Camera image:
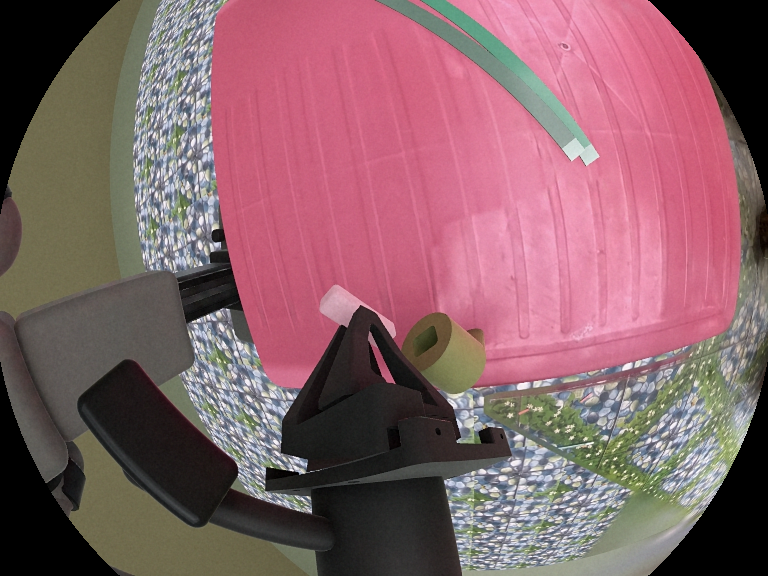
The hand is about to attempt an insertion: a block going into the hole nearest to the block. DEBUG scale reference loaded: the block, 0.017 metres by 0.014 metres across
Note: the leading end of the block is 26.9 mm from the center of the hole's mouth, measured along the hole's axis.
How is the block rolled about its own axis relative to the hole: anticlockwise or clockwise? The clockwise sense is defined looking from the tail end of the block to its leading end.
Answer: Anticlockwise

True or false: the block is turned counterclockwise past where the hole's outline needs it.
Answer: True

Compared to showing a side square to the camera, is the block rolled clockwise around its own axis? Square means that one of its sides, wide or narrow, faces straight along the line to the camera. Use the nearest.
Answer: Yes

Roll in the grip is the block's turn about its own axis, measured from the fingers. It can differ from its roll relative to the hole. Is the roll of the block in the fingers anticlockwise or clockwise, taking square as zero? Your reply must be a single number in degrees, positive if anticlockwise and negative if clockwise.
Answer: 9.2

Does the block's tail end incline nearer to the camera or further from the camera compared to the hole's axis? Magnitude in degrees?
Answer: 0.6 degrees nearer
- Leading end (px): [388, 337]
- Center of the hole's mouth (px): [424, 341]
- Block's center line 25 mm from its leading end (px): [358, 318]
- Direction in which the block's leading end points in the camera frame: [0.73, 0.55, 0.41]
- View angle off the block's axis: 59.3 degrees
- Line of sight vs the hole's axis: 53.0 degrees
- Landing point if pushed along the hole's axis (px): [415, 354]
